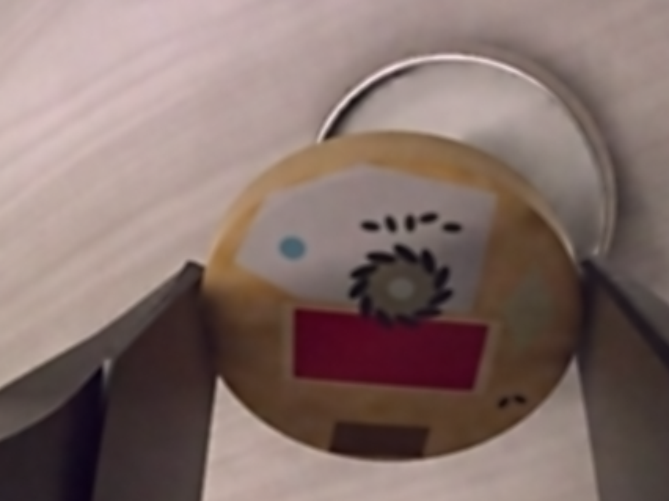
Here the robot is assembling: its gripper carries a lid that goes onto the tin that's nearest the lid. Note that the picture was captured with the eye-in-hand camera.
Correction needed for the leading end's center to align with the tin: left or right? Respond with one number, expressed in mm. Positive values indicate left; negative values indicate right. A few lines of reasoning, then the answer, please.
Leading end at (391, 302), tin at (451, 209)
Gap along the axis ≈ 27.1 mm
Pushed straight on, it lands at (421, 256)
Its miss has a component of 28.7 px left
Scale that way ≈ 4.59 px/mm
Offset = 28.7 / 4.59 = 6.3 mm
=> -6.3
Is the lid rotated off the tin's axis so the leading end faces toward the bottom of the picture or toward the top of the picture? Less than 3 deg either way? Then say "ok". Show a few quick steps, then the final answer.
Leading end at (391, 302)
10 mm back along its center line: (391, 335)
If it were straight, that would be at (377, 323)
The difference has a component of 12.8 px toward the bottom of the picture
At about 5.18 px/mm, that's 12.8 / 5.18 = 2.5 mm
Its rear end leans asin(2.5 / 10) = 14° that way, so its leading end points toward the top of the picture
=> Up
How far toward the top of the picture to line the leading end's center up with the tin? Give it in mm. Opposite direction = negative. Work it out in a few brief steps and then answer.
Leading end at (391, 302), tin at (451, 209)
Gap along the axis ≈ 27.1 mm
Pushed straight on, it lands at (421, 256)
Its miss has a component of 49.8 px toward the bottom of the picture
Scale that way ≈ 4.45 px/mm
Offset = 49.8 / 4.45 = 11.2 mm
=> +11.2
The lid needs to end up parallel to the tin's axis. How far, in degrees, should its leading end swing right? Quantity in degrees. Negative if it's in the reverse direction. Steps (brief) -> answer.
Leading end at (391, 302)
10 mm back along its center line: (391, 335)
If it were straight, that would be at (377, 323)
The difference has a component of 12.8 px right
At about 5.54 px/mm, that's 12.8 / 5.54 = 2.3 mm
Its rear end leans asin(2.3 / 10) = 13° that way, so its leading end points left
=> +13
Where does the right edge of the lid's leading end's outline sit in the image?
(577, 294)
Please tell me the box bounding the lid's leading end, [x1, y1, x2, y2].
[205, 131, 577, 431]
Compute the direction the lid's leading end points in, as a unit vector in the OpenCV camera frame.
[0.02, -0.62, 0.78]
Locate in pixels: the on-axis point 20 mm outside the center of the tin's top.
(433, 236)
